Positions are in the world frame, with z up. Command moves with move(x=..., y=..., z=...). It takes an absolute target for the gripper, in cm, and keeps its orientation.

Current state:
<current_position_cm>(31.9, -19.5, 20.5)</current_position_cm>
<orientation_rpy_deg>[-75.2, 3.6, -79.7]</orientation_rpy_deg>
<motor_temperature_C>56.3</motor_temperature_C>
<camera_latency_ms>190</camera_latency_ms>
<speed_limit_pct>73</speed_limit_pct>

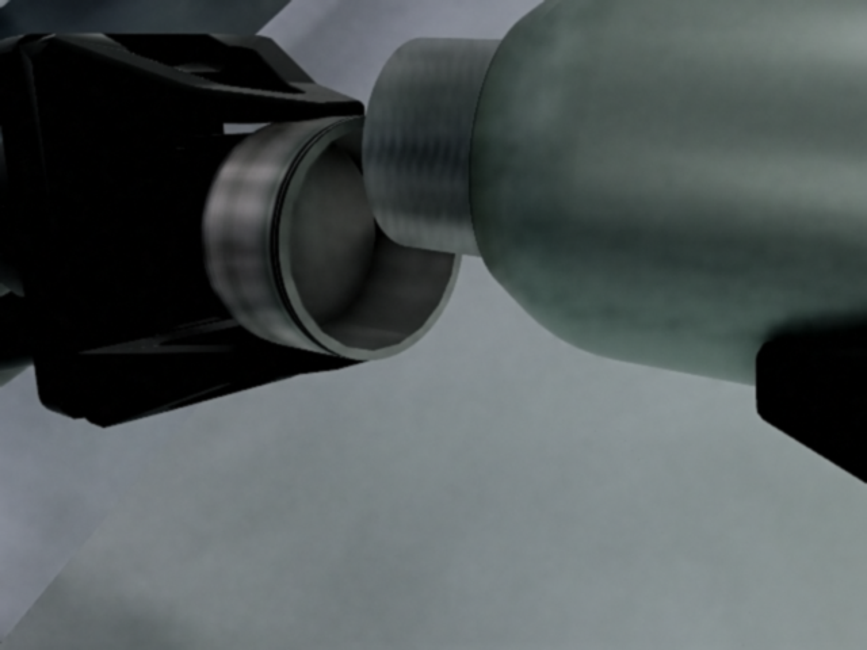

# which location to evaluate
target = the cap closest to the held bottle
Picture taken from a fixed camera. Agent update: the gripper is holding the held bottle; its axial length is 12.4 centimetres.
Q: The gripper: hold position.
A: move(x=31.9, y=-19.5, z=20.5)

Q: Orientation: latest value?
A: [-75.2, 3.6, -79.7]
